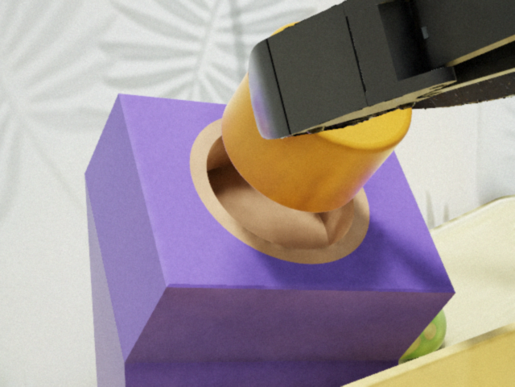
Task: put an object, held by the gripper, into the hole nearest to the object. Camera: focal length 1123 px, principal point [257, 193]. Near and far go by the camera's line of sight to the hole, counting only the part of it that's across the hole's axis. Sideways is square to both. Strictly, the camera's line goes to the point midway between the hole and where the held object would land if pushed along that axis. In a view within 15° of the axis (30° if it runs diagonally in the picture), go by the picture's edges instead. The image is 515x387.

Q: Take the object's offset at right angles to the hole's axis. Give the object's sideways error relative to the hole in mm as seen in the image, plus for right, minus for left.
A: -3.5 mm

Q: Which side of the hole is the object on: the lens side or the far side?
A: the far side

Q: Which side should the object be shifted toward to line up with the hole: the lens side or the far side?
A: the lens side

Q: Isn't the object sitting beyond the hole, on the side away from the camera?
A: Yes

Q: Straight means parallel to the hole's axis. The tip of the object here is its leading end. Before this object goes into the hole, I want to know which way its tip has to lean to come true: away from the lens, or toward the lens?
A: Toward the lens

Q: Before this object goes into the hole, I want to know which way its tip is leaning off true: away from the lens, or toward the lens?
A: Away from the lens

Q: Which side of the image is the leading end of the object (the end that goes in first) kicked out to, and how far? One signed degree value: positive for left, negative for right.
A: 4°
